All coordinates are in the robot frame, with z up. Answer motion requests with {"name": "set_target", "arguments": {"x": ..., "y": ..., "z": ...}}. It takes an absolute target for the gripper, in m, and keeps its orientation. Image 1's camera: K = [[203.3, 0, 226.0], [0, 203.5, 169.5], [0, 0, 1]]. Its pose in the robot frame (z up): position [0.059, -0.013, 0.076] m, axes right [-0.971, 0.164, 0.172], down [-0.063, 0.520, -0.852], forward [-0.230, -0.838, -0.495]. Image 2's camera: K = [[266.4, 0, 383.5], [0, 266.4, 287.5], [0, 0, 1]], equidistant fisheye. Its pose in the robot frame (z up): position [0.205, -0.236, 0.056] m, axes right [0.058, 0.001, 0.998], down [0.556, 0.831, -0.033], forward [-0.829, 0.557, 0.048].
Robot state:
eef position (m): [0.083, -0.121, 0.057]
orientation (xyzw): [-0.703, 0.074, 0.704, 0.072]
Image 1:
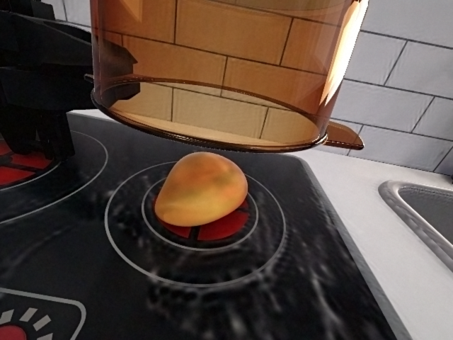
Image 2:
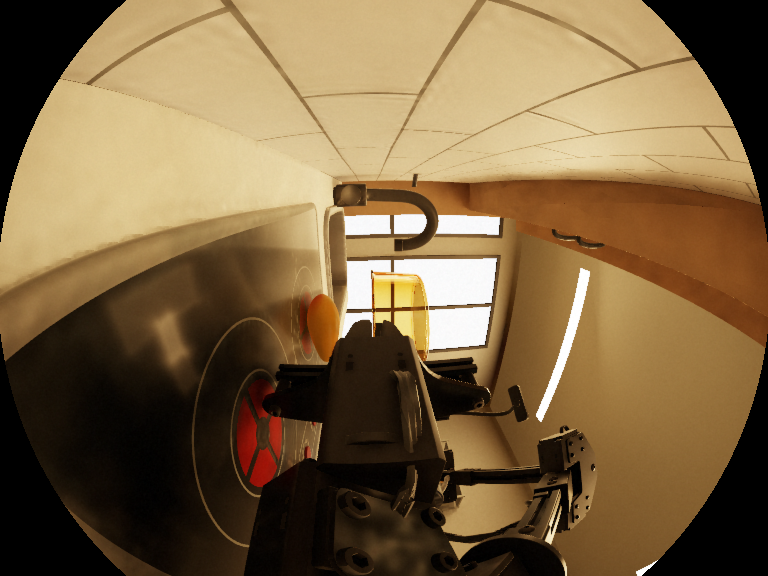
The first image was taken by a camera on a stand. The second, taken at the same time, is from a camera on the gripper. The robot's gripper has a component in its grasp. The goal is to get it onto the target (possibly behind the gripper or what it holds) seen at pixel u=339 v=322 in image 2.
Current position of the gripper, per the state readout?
[0.083, -0.121, 0.057]
